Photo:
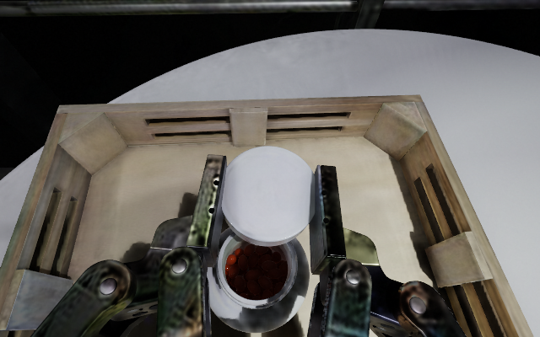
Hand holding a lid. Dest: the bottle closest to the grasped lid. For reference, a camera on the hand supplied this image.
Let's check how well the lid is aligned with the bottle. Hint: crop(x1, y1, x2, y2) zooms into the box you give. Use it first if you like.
crop(120, 87, 370, 337)
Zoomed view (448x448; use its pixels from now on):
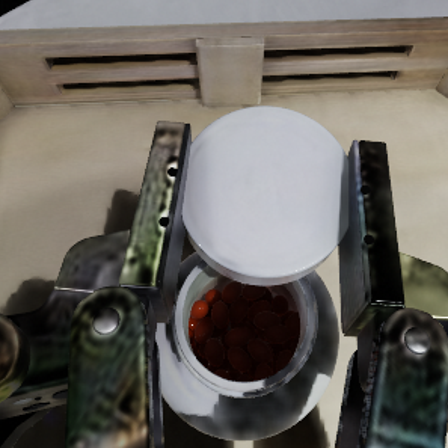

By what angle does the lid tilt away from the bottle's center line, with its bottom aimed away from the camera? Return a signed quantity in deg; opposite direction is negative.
+6

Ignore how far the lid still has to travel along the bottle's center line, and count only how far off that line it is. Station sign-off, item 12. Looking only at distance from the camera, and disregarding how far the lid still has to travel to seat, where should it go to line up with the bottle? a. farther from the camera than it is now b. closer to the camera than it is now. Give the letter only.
b

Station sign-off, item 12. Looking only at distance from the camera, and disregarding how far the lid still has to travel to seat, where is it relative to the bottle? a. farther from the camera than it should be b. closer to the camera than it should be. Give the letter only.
a

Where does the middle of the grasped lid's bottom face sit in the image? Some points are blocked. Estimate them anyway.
(264, 200)

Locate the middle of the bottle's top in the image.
(245, 311)

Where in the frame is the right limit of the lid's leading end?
(346, 209)

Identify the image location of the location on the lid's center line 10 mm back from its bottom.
(267, 187)

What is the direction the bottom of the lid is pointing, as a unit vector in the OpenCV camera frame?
[-0.07, 0.39, 0.92]

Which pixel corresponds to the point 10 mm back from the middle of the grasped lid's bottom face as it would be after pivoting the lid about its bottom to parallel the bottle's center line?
(266, 183)

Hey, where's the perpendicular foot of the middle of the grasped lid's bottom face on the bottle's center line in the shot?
(246, 297)

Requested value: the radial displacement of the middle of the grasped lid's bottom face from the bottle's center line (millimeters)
23.1
